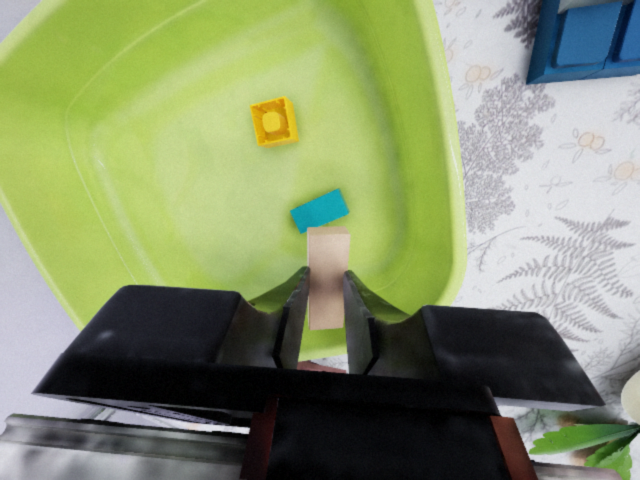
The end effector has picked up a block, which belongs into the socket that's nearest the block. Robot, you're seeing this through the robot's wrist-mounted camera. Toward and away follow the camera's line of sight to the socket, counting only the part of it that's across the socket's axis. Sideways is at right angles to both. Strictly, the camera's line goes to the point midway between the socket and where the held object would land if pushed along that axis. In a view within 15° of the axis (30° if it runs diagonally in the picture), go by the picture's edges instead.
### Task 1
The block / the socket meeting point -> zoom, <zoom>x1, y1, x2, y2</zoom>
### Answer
<zoom>170, 160, 450, 440</zoom>
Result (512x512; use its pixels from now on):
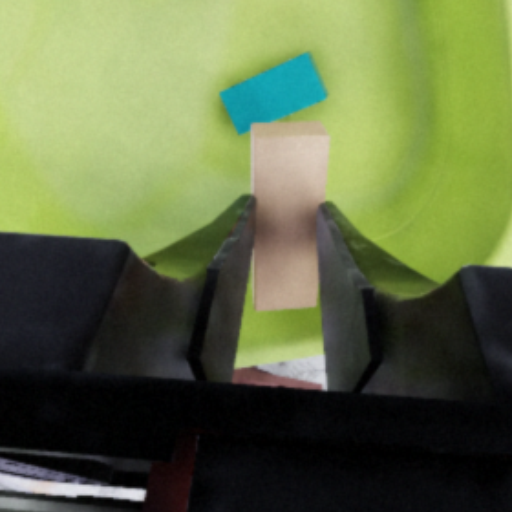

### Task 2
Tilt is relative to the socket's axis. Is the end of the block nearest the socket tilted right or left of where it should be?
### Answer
right

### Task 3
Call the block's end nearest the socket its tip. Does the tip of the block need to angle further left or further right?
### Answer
Further left

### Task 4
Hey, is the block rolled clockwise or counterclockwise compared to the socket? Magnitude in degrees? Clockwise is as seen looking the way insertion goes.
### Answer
9.3 degrees counterclockwise

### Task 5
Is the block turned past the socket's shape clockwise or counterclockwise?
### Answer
counterclockwise

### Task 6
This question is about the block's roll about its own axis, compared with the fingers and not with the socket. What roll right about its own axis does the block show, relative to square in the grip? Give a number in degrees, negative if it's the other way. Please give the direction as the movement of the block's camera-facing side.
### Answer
+9.7

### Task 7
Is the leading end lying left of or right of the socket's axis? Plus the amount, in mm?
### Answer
8.8 mm left

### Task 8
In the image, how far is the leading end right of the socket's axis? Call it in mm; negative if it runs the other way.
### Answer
-8.8

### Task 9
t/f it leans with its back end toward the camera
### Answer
false

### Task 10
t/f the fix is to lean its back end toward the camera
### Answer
true

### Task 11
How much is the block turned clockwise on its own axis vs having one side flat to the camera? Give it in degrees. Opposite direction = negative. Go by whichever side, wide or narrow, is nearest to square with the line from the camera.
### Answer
-9.2
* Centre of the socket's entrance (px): (261, 398)
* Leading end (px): (283, 296)
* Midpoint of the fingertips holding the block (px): (289, 190)
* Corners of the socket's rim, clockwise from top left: (237, 377), (287, 386), (286, 421), (232, 411)
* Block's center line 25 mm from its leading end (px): (285, 247)
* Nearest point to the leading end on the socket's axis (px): (301, 309)
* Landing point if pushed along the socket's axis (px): (247, 387)
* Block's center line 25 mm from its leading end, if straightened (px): (298, 257)
